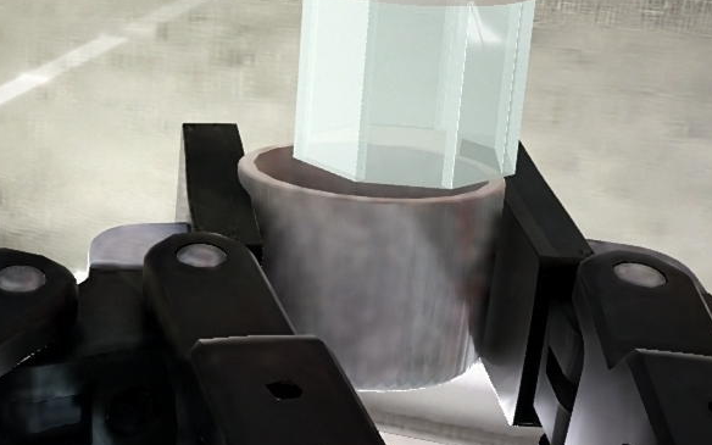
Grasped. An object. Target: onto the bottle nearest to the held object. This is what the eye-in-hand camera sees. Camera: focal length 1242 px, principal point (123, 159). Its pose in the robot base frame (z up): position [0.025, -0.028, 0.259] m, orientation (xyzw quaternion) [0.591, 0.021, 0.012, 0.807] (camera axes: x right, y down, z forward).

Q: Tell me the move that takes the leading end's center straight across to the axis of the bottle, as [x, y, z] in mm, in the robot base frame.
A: [2.7, 3.1, 0.0]
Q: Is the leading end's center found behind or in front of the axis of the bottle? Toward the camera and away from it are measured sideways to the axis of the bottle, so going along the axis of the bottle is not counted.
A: Behind
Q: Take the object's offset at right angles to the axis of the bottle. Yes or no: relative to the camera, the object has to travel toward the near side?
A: Yes
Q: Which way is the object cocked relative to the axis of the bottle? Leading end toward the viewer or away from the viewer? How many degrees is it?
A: Away, 4 deg
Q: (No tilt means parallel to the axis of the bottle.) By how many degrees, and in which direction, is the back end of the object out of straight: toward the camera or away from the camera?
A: 4°, toward the camera
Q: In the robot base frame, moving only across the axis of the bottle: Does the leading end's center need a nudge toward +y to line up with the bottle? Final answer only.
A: Yes
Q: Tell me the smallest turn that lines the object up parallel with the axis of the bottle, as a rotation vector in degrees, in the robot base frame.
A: [4, 1, 0]
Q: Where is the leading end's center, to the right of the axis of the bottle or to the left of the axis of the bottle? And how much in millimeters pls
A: Left, 3.5 mm
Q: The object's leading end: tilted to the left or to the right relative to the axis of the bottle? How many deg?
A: 0 deg
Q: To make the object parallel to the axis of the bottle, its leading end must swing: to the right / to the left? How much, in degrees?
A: 0 deg
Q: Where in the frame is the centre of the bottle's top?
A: (400, 152)
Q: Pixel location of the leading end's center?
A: (370, 166)
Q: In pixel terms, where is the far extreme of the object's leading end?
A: (373, 138)
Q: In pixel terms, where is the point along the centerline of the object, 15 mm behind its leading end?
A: (359, 282)
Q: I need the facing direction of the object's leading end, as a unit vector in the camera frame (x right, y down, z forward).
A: [0.04, -0.97, -0.24]
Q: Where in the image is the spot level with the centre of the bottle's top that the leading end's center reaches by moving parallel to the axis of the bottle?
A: (371, 144)
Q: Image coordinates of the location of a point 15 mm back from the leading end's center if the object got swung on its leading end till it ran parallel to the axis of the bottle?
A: (360, 280)
